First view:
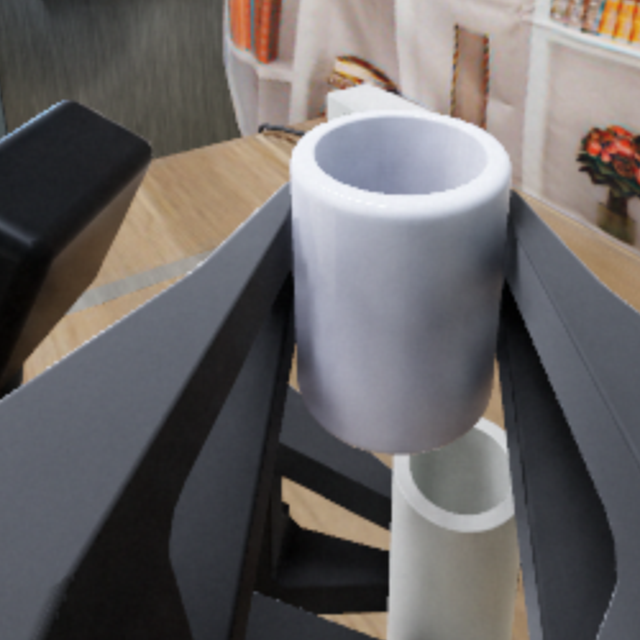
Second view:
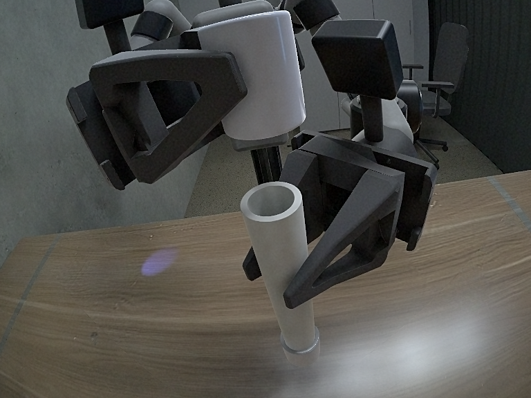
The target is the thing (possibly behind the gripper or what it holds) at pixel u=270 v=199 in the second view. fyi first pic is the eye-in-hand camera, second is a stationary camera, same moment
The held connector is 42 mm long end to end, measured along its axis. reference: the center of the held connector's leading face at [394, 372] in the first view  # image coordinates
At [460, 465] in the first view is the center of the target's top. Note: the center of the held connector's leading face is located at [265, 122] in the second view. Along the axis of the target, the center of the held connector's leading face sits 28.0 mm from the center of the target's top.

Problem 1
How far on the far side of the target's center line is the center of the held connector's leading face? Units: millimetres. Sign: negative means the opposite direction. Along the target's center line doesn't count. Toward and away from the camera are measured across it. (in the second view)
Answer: 15

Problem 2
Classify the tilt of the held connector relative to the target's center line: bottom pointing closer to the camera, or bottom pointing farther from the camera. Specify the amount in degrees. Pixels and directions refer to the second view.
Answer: 1 deg closer
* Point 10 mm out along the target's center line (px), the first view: [463, 424]
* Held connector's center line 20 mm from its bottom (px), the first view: [397, 273]
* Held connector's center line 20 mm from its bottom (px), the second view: [255, 74]
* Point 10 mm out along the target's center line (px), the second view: [266, 180]
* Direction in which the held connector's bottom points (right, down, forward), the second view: [0.19, 0.78, 0.60]
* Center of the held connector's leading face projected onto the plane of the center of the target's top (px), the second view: [275, 178]
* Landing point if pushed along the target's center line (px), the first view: [391, 495]
